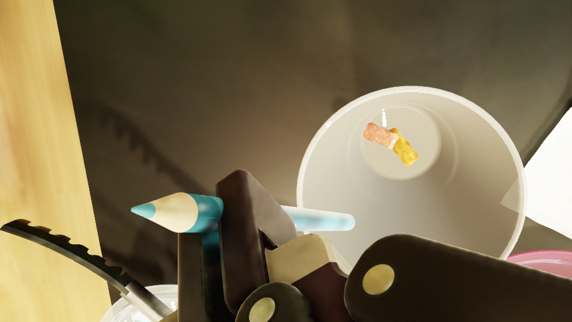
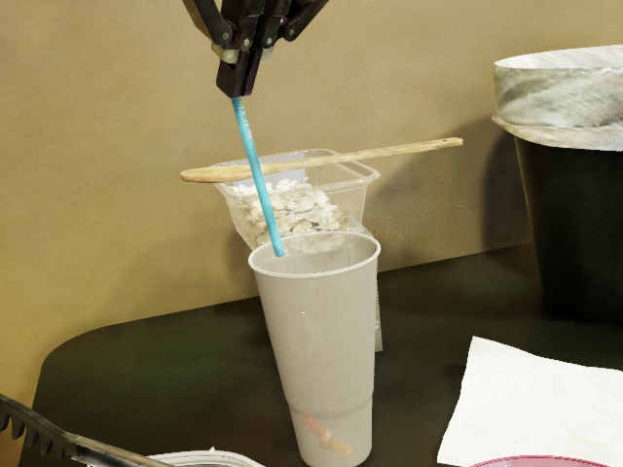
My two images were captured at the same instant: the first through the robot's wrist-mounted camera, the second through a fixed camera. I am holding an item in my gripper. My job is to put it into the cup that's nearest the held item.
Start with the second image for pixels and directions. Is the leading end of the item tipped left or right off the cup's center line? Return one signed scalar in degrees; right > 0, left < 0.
9.3

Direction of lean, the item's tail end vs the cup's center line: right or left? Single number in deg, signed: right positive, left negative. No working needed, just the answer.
-9.3

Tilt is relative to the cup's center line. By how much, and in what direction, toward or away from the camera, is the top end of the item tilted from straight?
16.1° away from the camera

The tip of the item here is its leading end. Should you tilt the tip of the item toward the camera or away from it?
away

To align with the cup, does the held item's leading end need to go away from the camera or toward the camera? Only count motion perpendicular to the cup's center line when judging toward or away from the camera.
away

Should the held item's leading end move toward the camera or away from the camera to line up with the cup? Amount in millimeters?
12.9 mm away
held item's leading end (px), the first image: (347, 222)
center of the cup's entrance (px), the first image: (407, 199)
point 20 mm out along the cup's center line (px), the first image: (409, 211)
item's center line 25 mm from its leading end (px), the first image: (335, 221)
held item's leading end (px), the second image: (280, 256)
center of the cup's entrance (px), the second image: (314, 251)
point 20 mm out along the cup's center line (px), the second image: (311, 225)
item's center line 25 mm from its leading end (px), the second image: (271, 223)
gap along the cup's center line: 2.9 mm
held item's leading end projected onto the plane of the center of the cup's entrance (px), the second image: (281, 260)
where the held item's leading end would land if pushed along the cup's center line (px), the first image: (348, 220)
